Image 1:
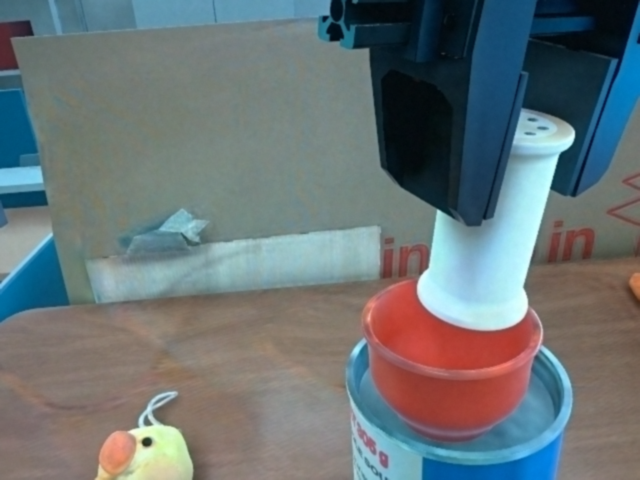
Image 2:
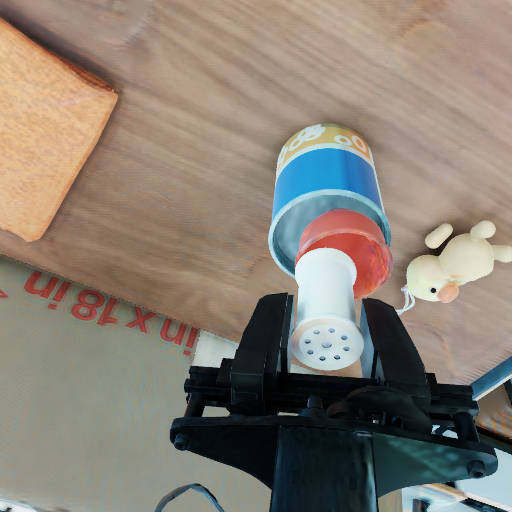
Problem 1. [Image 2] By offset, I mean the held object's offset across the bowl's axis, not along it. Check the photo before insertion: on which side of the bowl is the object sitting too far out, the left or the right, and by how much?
The left, 9 mm
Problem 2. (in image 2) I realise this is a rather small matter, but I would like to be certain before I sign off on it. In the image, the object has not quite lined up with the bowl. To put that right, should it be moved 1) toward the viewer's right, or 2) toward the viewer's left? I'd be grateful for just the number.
1
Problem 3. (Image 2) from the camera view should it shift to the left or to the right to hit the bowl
to the right
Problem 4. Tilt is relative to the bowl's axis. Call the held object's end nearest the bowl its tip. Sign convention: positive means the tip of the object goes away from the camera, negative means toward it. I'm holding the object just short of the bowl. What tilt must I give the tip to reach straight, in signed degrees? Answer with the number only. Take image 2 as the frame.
-7
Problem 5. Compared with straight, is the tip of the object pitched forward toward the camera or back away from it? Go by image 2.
The tip is pitched back away from the camera.
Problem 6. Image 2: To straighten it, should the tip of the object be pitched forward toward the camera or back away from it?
The tip should be pitched forward toward the camera.
